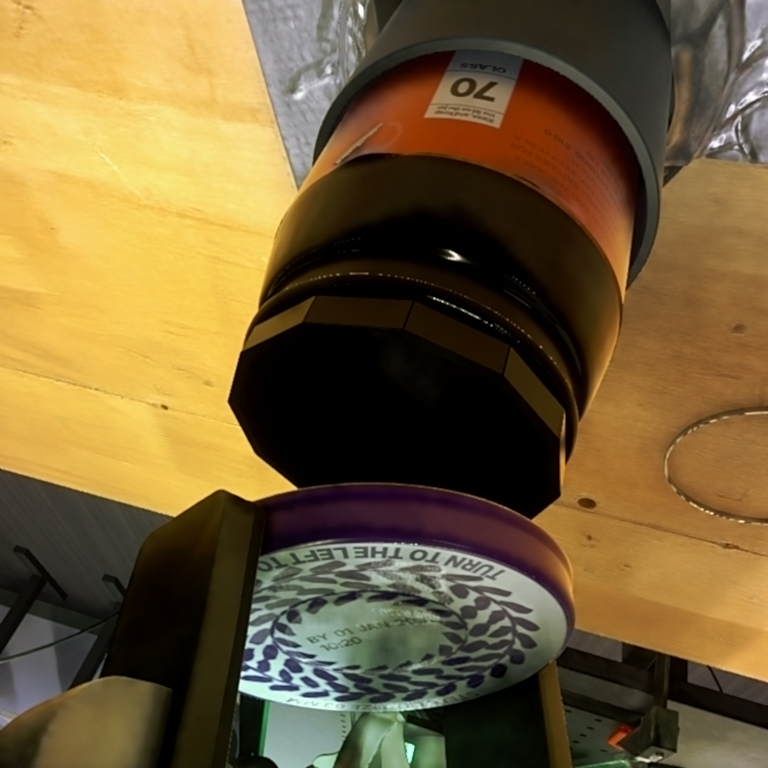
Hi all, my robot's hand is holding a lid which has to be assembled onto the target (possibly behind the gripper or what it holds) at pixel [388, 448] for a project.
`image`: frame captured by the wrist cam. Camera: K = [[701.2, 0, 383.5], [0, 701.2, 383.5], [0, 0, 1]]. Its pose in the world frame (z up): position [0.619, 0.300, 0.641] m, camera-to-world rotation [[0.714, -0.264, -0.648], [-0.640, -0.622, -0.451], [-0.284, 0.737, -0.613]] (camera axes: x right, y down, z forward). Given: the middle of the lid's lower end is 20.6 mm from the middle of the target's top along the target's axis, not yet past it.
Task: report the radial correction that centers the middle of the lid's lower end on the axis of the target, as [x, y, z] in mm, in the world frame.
[7.3, 12.3, 0.0]
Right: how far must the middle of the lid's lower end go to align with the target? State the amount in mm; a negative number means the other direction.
-5.0
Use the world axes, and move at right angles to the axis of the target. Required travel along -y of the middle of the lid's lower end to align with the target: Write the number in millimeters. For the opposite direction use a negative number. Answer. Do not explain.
-12.3
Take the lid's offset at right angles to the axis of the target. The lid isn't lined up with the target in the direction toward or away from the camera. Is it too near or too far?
Too far
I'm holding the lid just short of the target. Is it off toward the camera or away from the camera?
It's off away from the camera.
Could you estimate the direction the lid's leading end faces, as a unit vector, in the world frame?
[-0.26, 0.16, -0.95]
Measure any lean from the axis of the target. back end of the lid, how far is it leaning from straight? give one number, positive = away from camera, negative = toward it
-6.1°
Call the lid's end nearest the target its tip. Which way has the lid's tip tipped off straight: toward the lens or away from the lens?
Away from the lens, by 6.1°.
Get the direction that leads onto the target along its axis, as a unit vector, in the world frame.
[0.00, 0.00, -1.00]
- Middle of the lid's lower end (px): [369, 596]
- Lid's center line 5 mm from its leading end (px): [369, 624]
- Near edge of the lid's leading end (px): [404, 481]
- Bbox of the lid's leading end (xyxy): [164, 481, 570, 671]
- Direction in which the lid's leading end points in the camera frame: [-0.01, -0.73, 0.68]
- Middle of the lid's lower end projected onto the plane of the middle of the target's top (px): [402, 494]
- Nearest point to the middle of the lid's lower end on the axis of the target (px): [350, 554]
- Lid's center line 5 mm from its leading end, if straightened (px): [360, 624]
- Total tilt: 17.6°
